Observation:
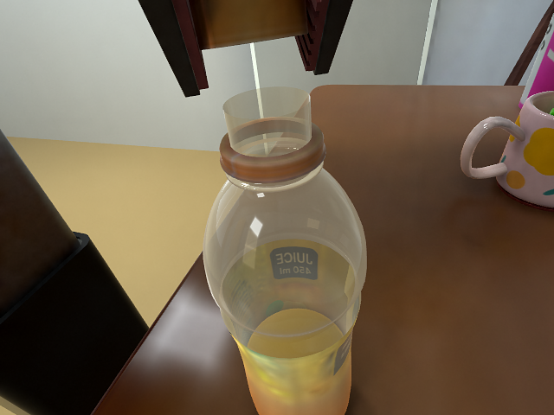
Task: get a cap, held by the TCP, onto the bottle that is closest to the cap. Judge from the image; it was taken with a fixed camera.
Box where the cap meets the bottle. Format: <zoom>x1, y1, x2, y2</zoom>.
<zoom>110, 0, 380, 270</zoom>
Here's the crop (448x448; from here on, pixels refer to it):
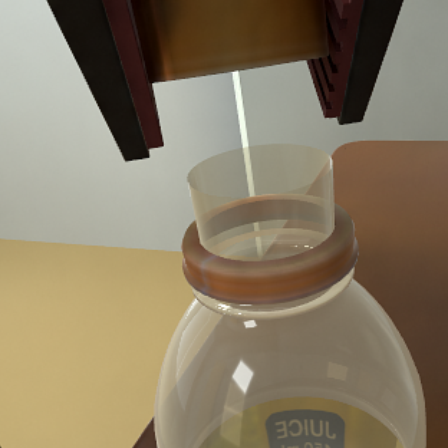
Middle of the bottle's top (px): (266, 226)
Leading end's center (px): (237, 69)
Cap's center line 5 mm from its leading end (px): (232, 36)
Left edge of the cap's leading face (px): (146, 83)
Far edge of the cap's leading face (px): (237, 68)
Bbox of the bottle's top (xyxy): [181, 192, 353, 271]
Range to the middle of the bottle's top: 10.1 cm
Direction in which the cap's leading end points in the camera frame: [0.13, 0.86, 0.49]
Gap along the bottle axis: 25.6 mm
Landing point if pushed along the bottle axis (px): (254, 207)
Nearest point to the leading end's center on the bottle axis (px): (249, 79)
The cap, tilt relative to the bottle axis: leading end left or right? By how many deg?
1° right
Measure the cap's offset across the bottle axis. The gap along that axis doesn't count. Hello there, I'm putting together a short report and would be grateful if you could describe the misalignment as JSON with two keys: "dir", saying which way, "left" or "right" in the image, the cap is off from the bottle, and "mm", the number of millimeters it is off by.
{"dir": "left", "mm": 1.9}
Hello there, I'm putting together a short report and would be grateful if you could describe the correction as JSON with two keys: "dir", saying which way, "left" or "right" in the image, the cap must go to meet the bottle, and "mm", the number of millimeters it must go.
{"dir": "right", "mm": 1.9}
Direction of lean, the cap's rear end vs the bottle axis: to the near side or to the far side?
Far side
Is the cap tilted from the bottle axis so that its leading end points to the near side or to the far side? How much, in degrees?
9° to the near side
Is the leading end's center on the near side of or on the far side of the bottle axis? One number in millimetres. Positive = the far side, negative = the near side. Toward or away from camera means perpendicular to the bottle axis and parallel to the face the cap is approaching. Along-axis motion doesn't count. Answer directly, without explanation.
9.9
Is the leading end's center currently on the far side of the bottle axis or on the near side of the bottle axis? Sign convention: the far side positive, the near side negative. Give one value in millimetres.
9.9
